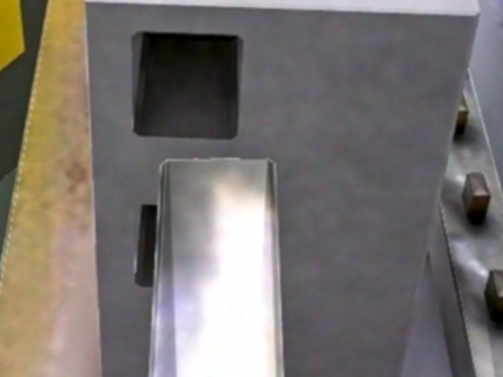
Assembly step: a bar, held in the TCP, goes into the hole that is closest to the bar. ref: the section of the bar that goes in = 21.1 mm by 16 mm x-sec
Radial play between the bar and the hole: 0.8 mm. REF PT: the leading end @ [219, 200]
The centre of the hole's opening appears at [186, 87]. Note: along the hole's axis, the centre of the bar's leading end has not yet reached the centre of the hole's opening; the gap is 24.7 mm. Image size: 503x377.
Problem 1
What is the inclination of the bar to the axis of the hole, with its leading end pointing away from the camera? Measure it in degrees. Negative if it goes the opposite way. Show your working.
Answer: If it were straight, the bar would be seen about 47° from end-on
It's seen about 53° from end-on
Its rear end leans 53 - 47 = 6° further from the camera, so its leading end points nearer to the camera
Answer: -6
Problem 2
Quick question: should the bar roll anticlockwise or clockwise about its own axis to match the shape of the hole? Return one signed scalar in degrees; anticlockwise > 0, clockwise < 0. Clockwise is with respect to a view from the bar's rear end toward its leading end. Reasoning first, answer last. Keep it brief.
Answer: Across its leading end, its midline runs from [164, 200] to [275, 199]
Matched to the hole, that would run from [164, 198] to [274, 202]
So it's rolled about 4° anticlockwise
Answer: -4
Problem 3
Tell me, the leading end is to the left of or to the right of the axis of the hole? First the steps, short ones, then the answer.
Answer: Leading end at [219, 200], hole at [186, 87]
Gap along the axis ≈ 24.7 mm
Pushed straight in, it lands at [221, 86]
Its miss has a component of 35.6 px to the right
Scale that way ≈ 6.15 px/mm
Offset = 35.6 / 6.15 = 5.8 mm
Answer: Right
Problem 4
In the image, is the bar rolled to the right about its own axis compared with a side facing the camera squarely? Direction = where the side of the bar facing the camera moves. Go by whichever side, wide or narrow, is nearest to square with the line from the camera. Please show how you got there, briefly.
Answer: Across its leading end, its midline runs from [164, 200] to [275, 199]
Square to the camera, that would run from [164, 199] to [275, 200]
So it's rolled about 2° to the left
Answer: No
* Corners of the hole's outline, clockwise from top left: [131, 31], [243, 35], [237, 139], [132, 136]
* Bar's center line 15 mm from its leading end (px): [219, 290]
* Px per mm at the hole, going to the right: 6.1
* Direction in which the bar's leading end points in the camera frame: [0.02, -0.68, 0.73]
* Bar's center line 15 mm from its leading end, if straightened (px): [218, 283]
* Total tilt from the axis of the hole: 6°
